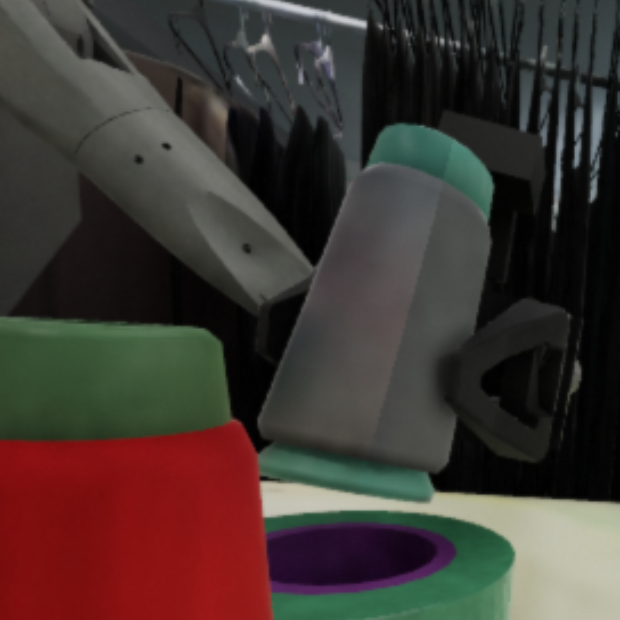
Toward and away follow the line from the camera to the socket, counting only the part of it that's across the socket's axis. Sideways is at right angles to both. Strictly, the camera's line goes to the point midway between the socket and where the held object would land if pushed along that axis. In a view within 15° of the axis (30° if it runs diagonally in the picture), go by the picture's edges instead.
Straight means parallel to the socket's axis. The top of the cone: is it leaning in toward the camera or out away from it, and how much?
Out away from the camera, 10 degrees
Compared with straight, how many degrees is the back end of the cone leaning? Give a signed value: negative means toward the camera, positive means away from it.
+10°
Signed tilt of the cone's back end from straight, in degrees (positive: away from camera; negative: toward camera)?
+10°
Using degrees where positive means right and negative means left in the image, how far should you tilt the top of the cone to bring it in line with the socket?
-12°
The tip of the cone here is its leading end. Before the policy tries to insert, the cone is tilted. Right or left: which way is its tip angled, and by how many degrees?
Left, 12 degrees
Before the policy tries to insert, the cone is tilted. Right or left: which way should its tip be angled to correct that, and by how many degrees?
Right, 12 degrees
